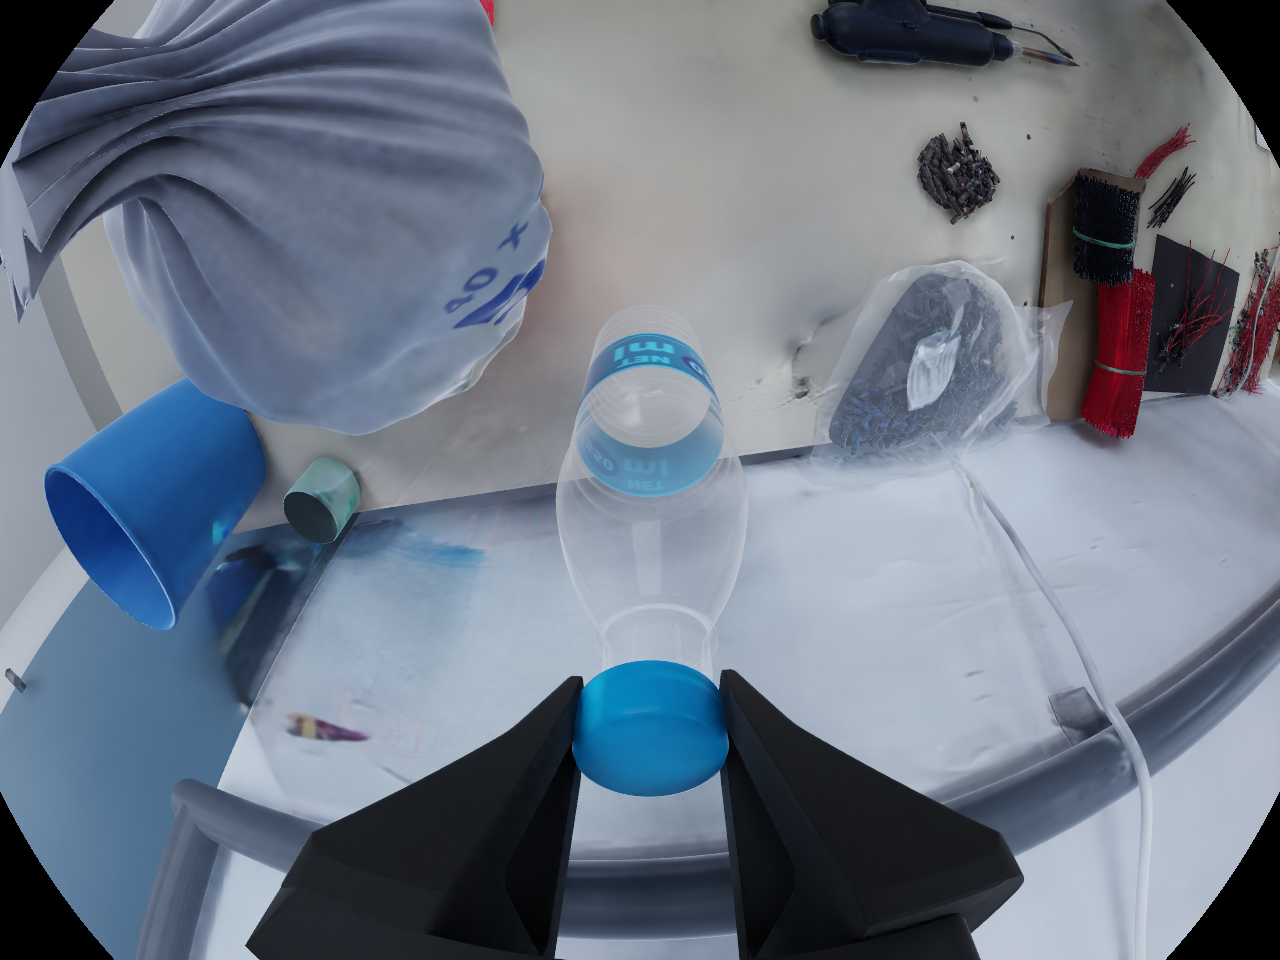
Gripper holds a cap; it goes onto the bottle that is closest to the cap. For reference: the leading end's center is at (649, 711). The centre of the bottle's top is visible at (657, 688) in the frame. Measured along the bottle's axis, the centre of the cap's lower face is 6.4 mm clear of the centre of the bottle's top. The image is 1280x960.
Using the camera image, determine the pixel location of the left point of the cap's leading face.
(577, 711)
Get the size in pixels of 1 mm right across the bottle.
4.3
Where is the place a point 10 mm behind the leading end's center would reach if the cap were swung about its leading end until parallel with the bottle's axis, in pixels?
(650, 750)
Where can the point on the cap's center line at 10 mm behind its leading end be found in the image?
(650, 745)
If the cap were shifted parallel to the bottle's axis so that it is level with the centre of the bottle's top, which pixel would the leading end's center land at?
(649, 687)
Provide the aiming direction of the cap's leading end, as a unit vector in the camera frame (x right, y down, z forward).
[0.00, -0.36, 0.93]
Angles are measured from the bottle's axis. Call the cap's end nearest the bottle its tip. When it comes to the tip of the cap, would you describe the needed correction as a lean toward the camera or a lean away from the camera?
Toward
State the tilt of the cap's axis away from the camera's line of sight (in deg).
48
